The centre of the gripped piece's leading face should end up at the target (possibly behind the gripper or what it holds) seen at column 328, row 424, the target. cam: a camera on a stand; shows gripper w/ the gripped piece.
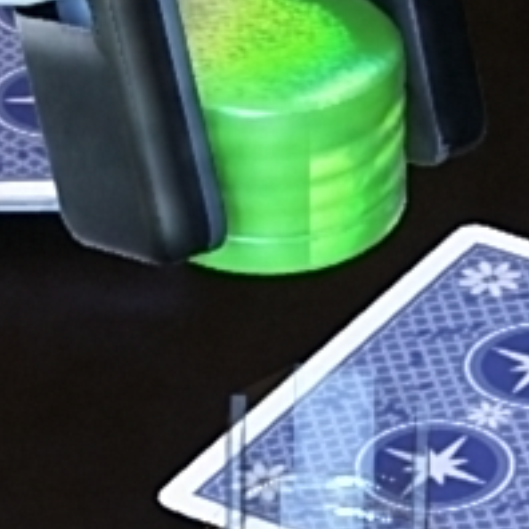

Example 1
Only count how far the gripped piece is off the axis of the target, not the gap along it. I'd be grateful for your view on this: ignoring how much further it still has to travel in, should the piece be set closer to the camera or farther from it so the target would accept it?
closer

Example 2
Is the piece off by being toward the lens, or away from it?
Away from the lens, 10 mm.

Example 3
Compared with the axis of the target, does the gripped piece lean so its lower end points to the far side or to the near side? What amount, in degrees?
1° to the near side
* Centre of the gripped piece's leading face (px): (268,200)
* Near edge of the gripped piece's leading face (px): (267,276)
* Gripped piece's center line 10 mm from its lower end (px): (267,108)
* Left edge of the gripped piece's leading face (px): (131,200)
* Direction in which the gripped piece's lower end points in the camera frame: [0.02, 0.76, 0.65]
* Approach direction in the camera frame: [0.01, 0.75, 0.66]

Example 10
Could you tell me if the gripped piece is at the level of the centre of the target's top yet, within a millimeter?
No
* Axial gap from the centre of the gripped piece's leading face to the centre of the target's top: 19 mm
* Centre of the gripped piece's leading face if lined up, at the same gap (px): (329,257)
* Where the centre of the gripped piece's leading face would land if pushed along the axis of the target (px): (268,365)
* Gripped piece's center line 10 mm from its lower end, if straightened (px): (268,109)
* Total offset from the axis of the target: 11 mm
